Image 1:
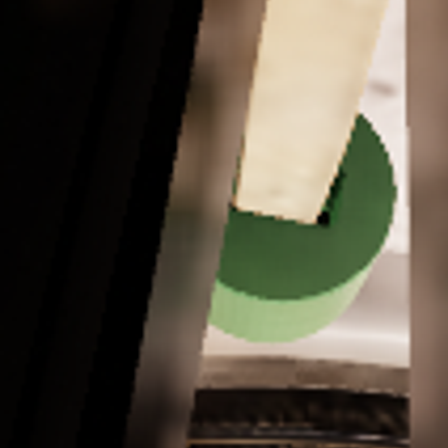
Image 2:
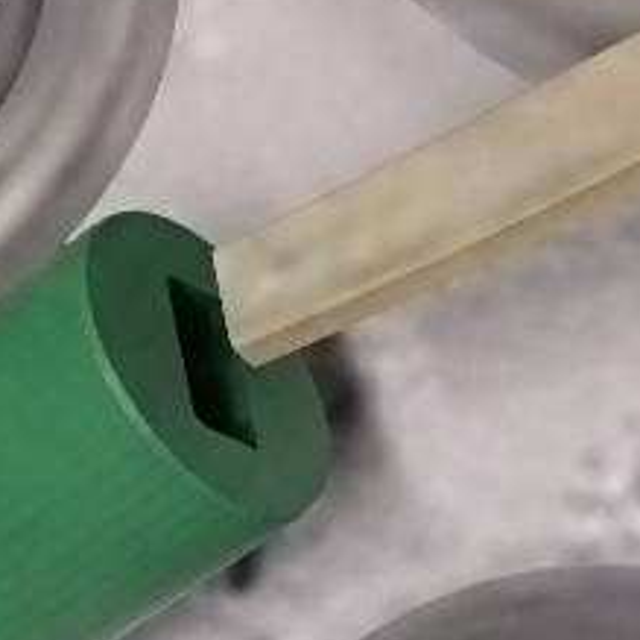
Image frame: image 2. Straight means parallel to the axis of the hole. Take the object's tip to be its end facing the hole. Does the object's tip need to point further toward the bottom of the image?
Yes
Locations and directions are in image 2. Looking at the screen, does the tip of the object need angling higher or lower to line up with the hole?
Lower
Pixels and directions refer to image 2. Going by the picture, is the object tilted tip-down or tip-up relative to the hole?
tip-up
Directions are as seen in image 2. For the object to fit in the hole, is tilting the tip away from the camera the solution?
Yes
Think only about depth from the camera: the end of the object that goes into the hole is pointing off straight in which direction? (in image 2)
Toward the camera
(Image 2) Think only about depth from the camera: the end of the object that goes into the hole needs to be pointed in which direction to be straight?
Away from the camera
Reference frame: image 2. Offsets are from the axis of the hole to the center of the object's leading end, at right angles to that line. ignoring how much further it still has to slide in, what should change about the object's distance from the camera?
make it farther
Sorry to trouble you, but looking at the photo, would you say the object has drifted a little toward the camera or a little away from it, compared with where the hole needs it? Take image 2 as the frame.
toward
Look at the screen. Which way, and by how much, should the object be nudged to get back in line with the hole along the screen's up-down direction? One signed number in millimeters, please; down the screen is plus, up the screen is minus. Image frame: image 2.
+2 mm
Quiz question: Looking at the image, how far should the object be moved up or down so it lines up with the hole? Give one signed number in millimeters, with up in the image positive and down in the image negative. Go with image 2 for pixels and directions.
-2 mm
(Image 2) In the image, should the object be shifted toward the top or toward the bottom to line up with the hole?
Toward the bottom
